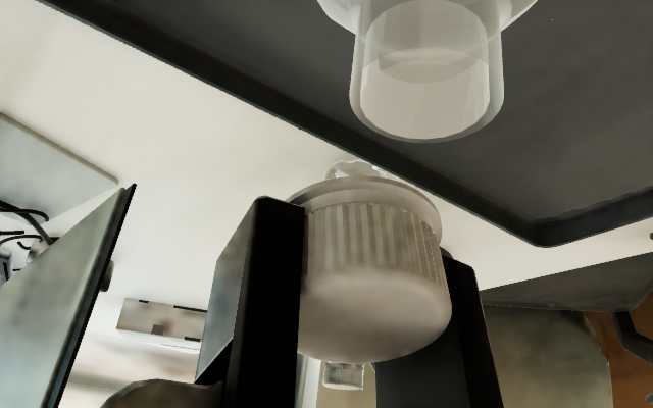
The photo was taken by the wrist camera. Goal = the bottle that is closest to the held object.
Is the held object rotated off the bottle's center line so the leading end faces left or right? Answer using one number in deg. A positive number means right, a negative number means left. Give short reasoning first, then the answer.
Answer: Leading end at [354, 233]
10 mm back along its center line: [358, 287]
If it were straight, that would be at [347, 294]
The difference has a component of 10.3 px right
At about 6.75 px/mm, that's 10.3 / 6.75 = 1.5 mm
Its rear end leans asin(1.5 / 10) = 9° that way, so its leading end points left
Answer: -9
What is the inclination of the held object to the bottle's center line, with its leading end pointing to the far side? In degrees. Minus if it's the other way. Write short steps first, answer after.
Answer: If it were straight, the held object would be seen about 66° from end-on
It's seen about 52° from end-on
Its rear end leans 66 - 52 = 14° to the near side, so its leading end points to the far side
Answer: 14
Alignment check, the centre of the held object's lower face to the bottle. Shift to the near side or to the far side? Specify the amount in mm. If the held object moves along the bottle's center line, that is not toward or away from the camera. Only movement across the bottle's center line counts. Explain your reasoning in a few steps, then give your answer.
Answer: Leading end at [354, 233], bottle at [422, 104]
Gap along the axis ≈ 24.7 mm
Pushed straight on, it lands at [366, 107]
Its miss has a component of 6.6 px to the far side
Scale that way ≈ 3.5 px/mm
Offset = 6.6 / 3.5 = 1.9 mm
Answer: 1.9 mm to the near side
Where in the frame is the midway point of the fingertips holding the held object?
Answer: [343, 256]
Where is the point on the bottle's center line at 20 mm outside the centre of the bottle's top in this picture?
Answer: [418, 206]
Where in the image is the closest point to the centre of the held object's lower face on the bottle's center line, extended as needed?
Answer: [417, 233]
